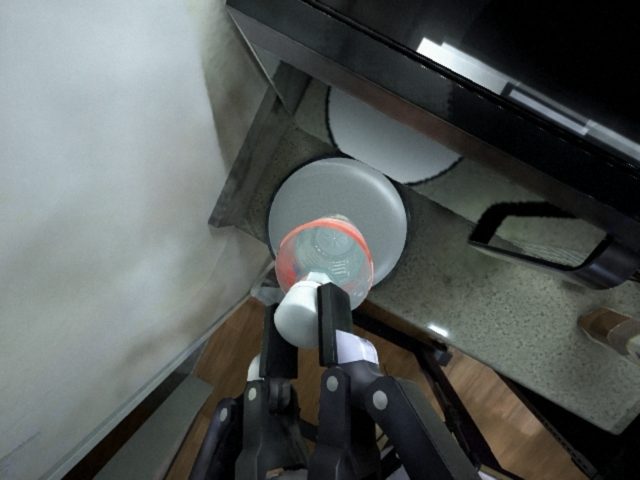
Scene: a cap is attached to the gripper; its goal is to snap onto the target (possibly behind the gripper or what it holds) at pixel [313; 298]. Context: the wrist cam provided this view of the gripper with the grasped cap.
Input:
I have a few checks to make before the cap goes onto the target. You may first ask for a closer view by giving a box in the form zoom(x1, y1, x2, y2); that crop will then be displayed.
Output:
zoom(270, 250, 370, 350)
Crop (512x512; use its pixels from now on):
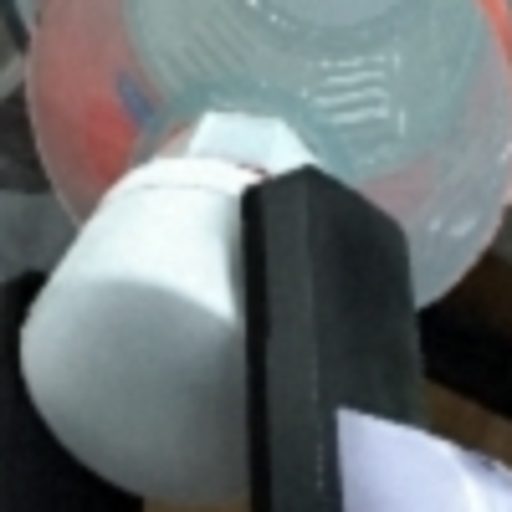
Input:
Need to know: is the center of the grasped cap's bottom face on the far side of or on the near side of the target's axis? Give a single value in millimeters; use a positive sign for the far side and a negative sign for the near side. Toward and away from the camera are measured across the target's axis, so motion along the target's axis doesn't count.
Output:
0
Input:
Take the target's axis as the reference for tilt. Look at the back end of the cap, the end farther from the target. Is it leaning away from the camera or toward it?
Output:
Away
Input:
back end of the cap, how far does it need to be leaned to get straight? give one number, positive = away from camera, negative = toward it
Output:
-18°
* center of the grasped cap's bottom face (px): (215, 273)
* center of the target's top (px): (222, 247)
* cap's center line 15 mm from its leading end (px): (167, 361)
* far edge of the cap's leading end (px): (189, 369)
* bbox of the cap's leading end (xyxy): [92, 156, 347, 382]
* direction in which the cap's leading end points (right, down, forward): [0.30, -0.38, 0.87]
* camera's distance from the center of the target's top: 15.2 cm
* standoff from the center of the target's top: 9 mm
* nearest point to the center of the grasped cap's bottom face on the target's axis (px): (212, 275)
